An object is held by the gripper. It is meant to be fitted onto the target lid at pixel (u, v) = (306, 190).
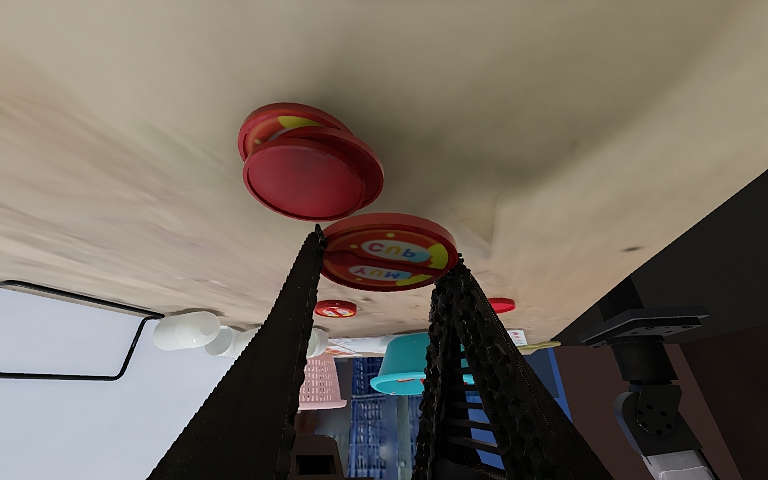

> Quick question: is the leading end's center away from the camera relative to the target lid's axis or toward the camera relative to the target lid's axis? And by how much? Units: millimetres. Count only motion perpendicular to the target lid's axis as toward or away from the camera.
toward, 11 mm

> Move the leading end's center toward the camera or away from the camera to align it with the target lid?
away

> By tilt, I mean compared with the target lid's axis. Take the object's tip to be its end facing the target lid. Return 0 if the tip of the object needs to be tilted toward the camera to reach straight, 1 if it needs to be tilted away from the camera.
0

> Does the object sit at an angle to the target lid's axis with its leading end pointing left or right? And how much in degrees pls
0 degrees

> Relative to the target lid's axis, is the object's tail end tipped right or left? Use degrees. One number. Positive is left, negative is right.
0

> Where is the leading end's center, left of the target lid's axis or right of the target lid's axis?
right

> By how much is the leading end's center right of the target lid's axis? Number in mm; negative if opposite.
32

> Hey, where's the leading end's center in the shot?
[384, 255]

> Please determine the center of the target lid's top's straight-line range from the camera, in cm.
12.4 cm

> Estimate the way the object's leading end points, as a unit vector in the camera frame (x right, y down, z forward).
[0.00, -0.85, 0.53]

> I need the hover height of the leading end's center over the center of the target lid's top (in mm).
32 mm

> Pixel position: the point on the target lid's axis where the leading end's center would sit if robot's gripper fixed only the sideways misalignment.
[294, 260]

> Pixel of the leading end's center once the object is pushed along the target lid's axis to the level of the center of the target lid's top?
[385, 183]
